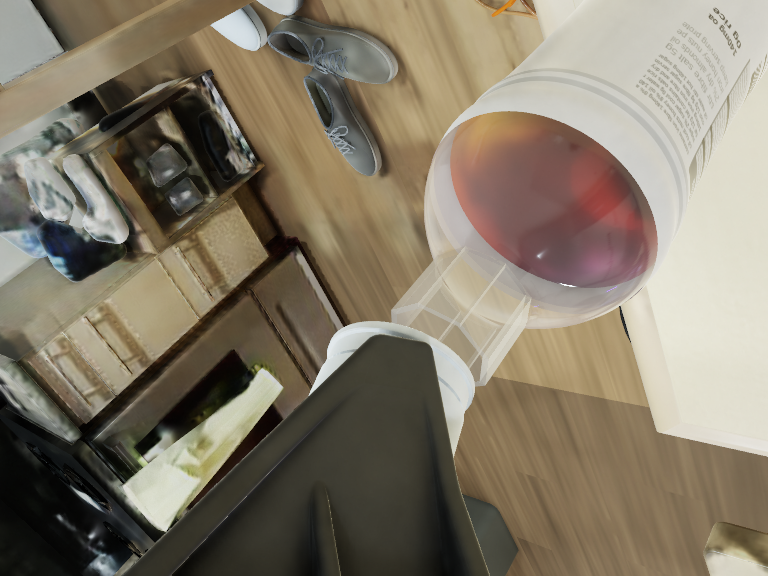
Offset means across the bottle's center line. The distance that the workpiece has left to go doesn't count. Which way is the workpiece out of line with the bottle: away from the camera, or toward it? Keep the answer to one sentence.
It is out of line toward the camera.

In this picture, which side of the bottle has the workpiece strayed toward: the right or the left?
It has strayed toward the left.

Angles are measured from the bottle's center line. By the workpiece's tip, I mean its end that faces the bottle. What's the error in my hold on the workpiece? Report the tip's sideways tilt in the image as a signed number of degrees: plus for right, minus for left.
-15°
